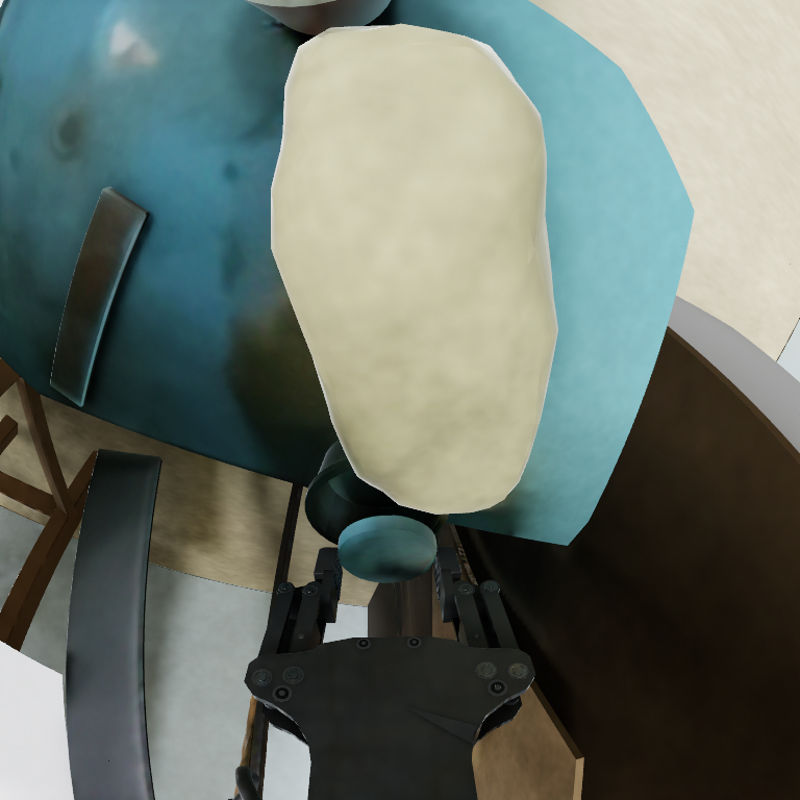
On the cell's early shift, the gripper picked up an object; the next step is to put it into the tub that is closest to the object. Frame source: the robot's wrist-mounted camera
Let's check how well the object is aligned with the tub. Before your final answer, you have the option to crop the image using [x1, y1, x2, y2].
[230, 380, 480, 630]
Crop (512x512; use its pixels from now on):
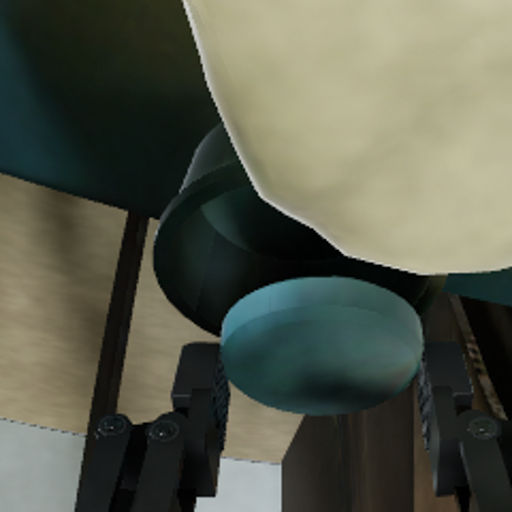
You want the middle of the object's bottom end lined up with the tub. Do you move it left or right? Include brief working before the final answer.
Leading end at (321, 330), tub at (300, 272)
Gap along the axis ≈ 20.2 mm
Pushed straight in, it lands at (320, 261)
Its miss has a component of 20.0 px right
Scale that way ≈ 4.18 px/mm
Offset = 20.0 / 4.18 = 4.8 mm
So: Left
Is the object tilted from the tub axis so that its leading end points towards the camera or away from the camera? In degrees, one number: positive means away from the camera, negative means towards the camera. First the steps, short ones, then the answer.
If it were straight, the object would be seen about 55° from end-on
It's seen about 56° from end-on
Its tail end leans 56 - 55 = 1° away from the camera, so its leading end points towards the camera
So: -1
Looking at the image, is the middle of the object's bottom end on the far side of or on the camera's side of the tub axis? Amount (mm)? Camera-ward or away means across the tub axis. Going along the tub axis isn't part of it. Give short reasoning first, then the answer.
Leading end at (321, 330), tub at (300, 272)
Gap along the axis ≈ 20.2 mm
Pushed straight in, it lands at (320, 261)
Its miss has a component of 11.5 px towards the camera
Scale that way ≈ 2.63 px/mm
Offset = 11.5 / 2.63 = 4.4 mm
So: Camera's side, 4.4 mm
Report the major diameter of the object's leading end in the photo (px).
193 px
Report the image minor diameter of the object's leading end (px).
107 px
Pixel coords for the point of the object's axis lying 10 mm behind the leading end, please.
(322, 367)
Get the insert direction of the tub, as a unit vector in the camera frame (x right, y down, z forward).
[-0.04, -0.57, 0.82]
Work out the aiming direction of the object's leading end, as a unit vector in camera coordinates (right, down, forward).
[-0.03, -0.58, 0.81]
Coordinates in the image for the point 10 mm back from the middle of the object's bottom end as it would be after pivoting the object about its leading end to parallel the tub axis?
(322, 367)
